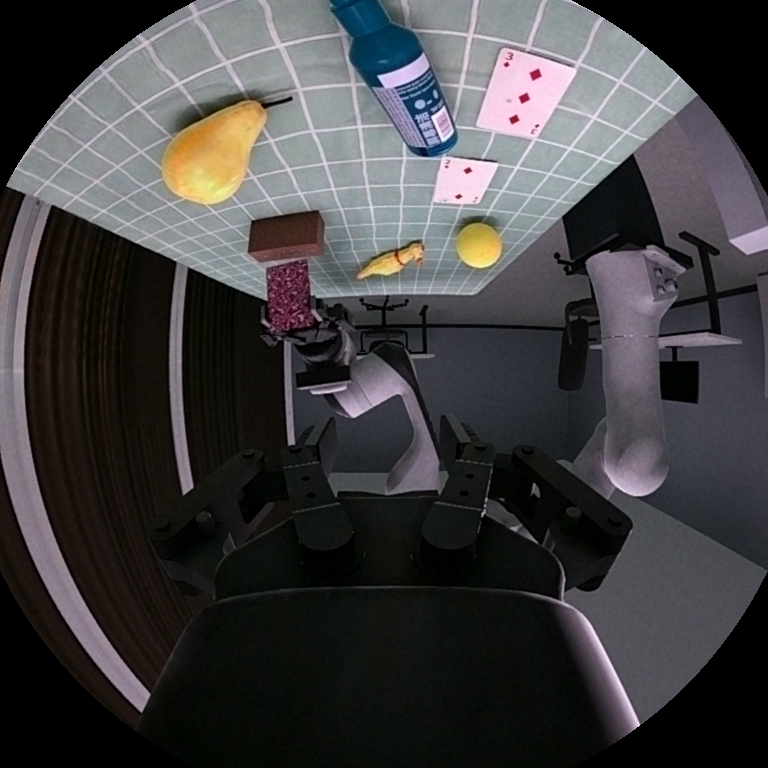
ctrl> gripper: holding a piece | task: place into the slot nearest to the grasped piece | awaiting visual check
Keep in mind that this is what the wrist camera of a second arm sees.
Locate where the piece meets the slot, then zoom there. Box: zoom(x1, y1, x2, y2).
zoom(220, 200, 350, 330)
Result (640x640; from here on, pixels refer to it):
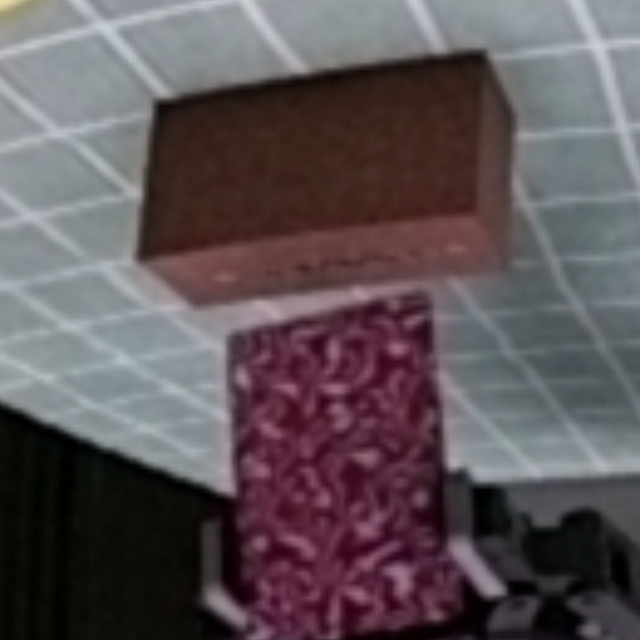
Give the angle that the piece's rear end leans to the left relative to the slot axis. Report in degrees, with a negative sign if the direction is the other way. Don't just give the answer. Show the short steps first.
Leading end at [326, 309]
50 mm back along its center line: [340, 492]
If it were straight, that would be at [317, 495]
The difference has a component of 22.5 px to the right
At about 3.97 px/mm, that's 22.5 / 3.97 = 5.7 mm
Its rear end leans asin(5.7 / 50) = 7° that way, so its leading end points to the left
Final answer: -7
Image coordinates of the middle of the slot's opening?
[337, 264]
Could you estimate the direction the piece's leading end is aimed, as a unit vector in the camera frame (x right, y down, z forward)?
[-0.14, -0.99, -0.05]
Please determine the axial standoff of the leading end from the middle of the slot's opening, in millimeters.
15.6 mm
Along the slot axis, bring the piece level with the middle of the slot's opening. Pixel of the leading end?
[329, 254]
